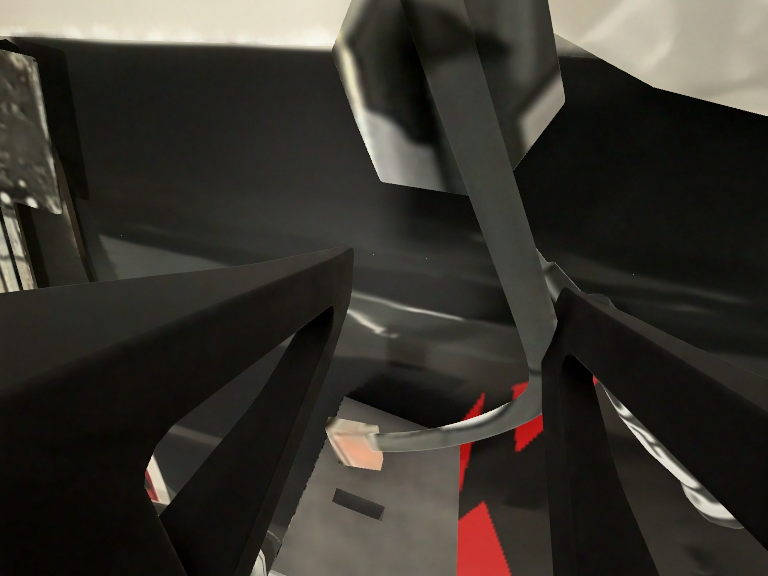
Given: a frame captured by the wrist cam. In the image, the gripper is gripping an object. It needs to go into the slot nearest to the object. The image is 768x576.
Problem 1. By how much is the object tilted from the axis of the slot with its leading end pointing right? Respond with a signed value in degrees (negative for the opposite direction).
11

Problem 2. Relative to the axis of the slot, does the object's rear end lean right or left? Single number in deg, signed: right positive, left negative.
-11

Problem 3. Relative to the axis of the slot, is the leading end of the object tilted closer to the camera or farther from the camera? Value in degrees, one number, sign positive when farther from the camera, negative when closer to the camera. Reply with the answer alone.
10

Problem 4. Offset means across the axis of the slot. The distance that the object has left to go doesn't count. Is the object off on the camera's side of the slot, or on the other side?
the other side

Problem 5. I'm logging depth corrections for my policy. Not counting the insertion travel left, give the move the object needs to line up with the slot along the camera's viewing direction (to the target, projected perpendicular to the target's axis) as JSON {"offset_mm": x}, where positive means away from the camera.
{"offset_mm": -3.9}

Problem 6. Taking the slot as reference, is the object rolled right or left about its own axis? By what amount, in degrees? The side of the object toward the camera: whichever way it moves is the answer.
Right, 1°

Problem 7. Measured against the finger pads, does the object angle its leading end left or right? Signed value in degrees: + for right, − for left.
2
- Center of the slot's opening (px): (358, 504)
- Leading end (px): (357, 462)
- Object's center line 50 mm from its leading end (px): (360, 354)
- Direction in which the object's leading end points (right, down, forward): [-0.06, 0.82, 0.57]
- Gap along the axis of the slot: 13.4 mm
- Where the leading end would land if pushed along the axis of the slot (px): (347, 487)
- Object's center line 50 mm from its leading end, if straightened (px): (404, 347)
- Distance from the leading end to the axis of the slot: 7.0 mm
